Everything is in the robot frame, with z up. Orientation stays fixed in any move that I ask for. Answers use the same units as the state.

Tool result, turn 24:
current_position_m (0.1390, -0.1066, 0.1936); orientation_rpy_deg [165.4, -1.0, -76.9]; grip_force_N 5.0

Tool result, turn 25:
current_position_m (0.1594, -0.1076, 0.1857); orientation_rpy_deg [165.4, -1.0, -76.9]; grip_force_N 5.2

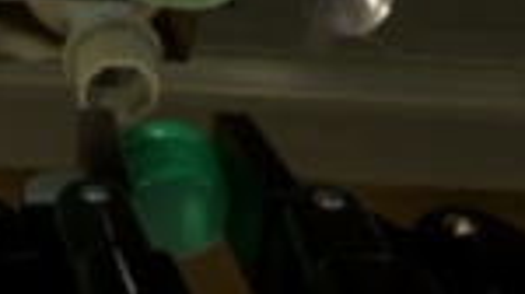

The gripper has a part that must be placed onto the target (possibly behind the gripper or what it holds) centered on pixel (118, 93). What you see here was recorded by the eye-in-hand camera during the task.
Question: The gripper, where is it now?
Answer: (0.1594, -0.1076, 0.1857)

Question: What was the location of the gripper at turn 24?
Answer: (0.1390, -0.1066, 0.1936)

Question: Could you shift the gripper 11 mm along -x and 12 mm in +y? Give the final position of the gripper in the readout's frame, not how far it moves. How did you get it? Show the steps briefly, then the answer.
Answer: Now at (0.1594, -0.1076, 0.1857)
Move by (-0.0110, 0.0120, 0.0000)
x: 0.1594 - 0.0110 = 0.1484
y: -0.1076 + 0.0120 = -0.0956
z: 0.1857 + 0.0000 = 0.1857
So: (0.1484, -0.0956, 0.1857)
